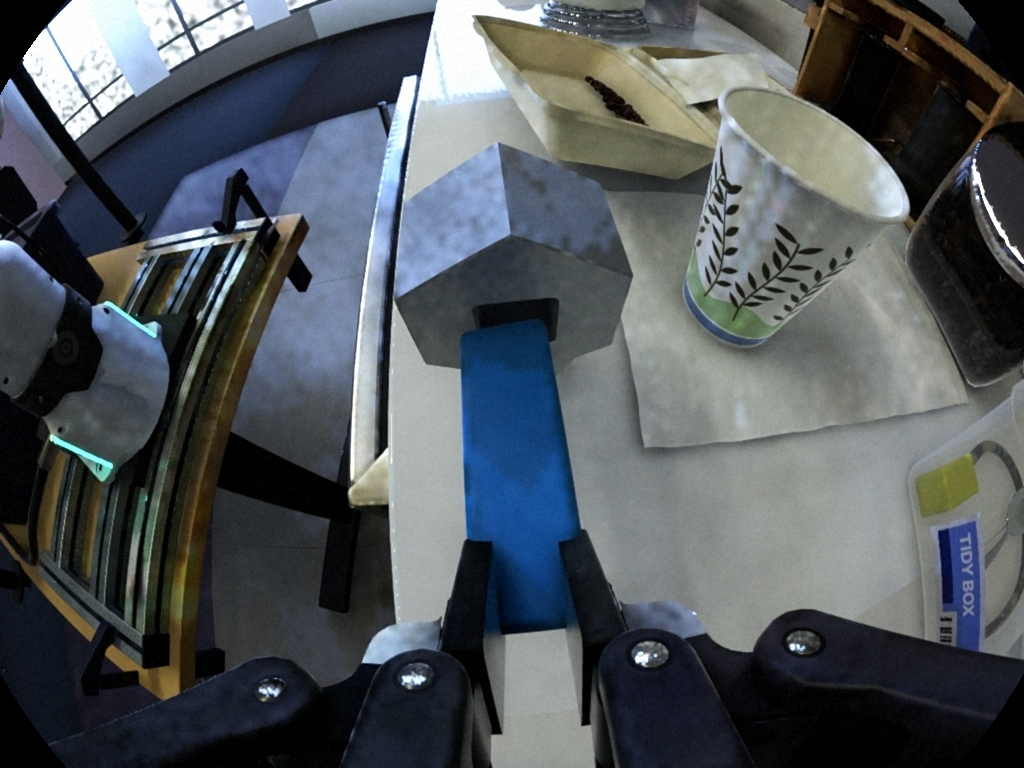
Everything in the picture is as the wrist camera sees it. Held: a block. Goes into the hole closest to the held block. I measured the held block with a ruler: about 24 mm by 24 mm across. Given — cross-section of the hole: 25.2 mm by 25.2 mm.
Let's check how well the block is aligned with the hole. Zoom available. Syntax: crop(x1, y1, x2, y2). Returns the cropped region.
crop(220, 200, 730, 710)
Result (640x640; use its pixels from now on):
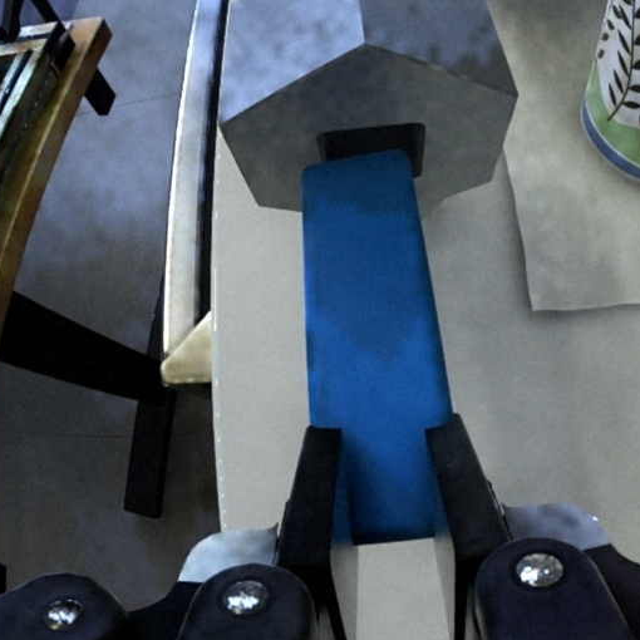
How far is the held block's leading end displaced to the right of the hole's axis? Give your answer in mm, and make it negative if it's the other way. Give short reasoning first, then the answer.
Leading end at [361, 186], hole at [372, 157]
Gap along the axis ≈ 8.1 mm
Pushed straight in, it lands at [358, 157]
Its miss has a component of 14.6 px left
Scale that way ≈ 4.1 px/mm
Offset = 14.6 / 4.1 = 3.6 mm
Answer: -3.6
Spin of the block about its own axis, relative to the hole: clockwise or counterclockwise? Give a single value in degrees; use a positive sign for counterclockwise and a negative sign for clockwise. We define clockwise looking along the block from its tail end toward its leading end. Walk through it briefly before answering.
Across its leading end, its midline runs from [312, 194] to [410, 178]
Matched to the hole, that would run from [311, 191] to [410, 180]
So it's rolled about 5° counterclockwise
Answer: +5
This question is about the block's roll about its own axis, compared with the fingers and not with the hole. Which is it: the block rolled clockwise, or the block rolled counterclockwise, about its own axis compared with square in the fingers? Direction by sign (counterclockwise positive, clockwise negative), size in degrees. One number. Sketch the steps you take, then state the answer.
Across its leading end, its midline runs from [312, 194] to [410, 178]
Square in the fingers, that would run from [311, 191] to [410, 181]
So it's rolled about 5° counterclockwise
Answer: +5
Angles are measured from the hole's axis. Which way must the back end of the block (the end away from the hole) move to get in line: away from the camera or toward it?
Away from the camera
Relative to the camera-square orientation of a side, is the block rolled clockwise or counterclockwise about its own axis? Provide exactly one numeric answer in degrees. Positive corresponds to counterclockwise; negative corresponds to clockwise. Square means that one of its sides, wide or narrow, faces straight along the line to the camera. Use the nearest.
+5
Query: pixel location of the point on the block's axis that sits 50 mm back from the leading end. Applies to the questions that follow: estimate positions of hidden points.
[383, 395]
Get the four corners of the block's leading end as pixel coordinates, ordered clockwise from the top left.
[299, 162], [405, 144], [414, 207], [323, 222]
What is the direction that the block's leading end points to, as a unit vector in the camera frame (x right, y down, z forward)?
[-0.09, -0.82, 0.56]
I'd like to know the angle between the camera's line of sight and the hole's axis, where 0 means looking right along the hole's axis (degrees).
57°
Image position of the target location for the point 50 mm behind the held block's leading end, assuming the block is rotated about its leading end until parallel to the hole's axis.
[383, 402]
